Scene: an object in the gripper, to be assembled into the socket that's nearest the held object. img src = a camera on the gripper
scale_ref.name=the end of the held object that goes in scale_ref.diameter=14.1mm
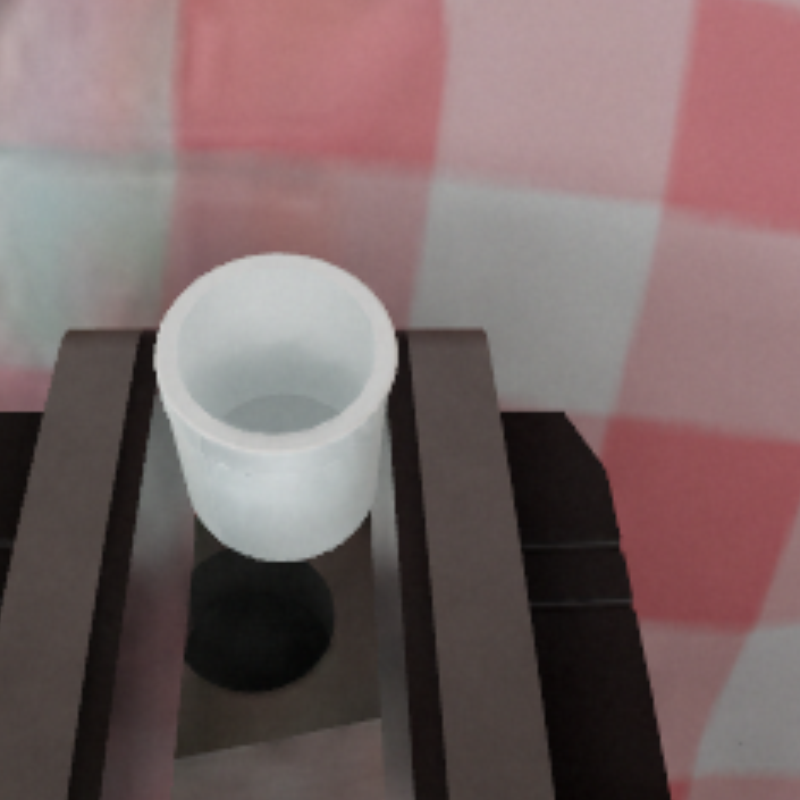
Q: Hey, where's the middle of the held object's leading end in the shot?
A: [283, 479]

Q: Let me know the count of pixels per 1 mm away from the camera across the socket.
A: 9.6

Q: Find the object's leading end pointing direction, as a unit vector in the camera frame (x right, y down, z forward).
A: [-0.01, 0.43, 0.90]

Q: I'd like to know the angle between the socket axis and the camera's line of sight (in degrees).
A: 26°

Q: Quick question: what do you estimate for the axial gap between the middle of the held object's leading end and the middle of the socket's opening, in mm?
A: 27.3 mm

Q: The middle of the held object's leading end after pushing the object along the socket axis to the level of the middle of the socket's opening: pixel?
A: [293, 635]

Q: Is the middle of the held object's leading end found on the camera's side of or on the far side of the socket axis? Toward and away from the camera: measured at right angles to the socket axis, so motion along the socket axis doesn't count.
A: Camera's side

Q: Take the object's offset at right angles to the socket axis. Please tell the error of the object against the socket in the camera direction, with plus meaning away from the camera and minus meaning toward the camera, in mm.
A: -2.4 mm

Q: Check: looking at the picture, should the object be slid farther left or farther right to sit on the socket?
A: Farther left

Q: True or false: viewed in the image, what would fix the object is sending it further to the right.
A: False

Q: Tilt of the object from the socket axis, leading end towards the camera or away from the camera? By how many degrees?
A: Away, 5°

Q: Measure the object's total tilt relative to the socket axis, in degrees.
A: 5°
